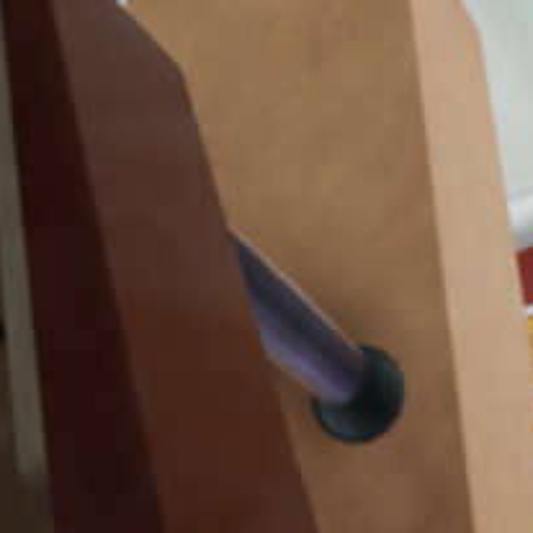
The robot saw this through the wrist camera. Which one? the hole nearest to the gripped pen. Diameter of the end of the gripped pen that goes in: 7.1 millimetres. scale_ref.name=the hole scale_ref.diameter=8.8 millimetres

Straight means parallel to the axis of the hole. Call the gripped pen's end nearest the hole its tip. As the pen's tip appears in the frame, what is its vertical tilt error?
Tip tilted up
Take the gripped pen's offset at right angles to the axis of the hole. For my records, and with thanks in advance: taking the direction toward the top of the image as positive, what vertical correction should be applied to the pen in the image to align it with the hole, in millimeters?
-1.9 mm
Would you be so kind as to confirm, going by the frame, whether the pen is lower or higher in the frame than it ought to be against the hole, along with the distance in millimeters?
Higher, 1.9 mm
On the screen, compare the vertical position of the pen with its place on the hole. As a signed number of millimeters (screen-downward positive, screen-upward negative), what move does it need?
+1.9 mm
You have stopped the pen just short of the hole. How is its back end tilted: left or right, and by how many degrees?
Left, 3°
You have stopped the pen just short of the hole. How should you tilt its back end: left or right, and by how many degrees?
Right, 3°
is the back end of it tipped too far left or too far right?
left
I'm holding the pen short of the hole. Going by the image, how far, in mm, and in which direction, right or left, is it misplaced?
1.3 mm, left
